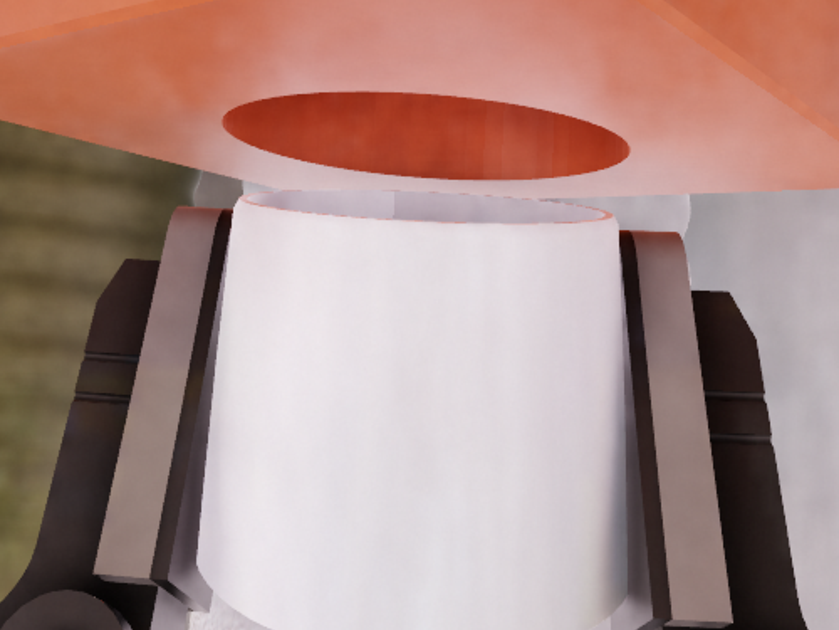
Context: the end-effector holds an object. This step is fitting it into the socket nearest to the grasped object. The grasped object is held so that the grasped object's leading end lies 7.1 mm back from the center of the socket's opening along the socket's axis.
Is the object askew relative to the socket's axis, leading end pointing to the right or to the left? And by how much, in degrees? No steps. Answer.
2° left
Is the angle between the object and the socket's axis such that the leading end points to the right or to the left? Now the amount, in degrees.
2° left
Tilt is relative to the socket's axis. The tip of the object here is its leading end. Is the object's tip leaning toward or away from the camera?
It's leaning toward the camera.
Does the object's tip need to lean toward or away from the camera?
It needs to lean away from the camera.
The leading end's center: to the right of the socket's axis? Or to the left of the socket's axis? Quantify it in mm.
0.6 mm right
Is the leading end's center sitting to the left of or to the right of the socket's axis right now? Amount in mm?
0.6 mm right
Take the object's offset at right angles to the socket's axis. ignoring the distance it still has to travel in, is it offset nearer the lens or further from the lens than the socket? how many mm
nearer the lens, 3.7 mm
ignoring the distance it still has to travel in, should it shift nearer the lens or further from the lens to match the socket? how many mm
further from the lens, 3.7 mm
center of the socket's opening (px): [423, 143]
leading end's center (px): [424, 203]
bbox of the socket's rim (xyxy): [222, 91, 630, 180]
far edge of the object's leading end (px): [423, 190]
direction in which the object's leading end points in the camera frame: [0.04, -1.00, 0.05]
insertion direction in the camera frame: [0.08, -0.96, 0.27]
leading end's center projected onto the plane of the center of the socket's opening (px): [429, 137]
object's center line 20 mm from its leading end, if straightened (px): [410, 403]
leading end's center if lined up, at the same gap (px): [418, 208]
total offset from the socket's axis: 3.7 mm
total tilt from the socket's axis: 13°
